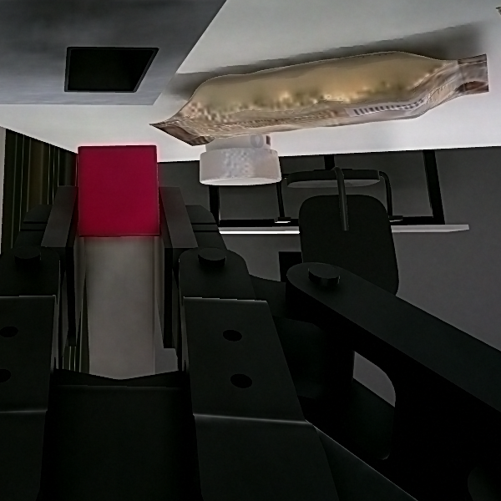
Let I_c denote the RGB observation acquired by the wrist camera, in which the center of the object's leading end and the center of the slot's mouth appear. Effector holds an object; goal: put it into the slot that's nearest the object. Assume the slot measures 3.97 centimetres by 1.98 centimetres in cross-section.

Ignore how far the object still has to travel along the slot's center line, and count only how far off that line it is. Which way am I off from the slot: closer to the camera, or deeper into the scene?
Closer to the camera.

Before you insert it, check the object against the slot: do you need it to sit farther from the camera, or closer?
Farther

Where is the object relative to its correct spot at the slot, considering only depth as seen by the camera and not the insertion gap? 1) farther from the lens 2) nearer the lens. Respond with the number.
2

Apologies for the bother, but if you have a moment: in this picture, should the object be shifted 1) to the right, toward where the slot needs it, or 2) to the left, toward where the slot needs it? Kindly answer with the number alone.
2
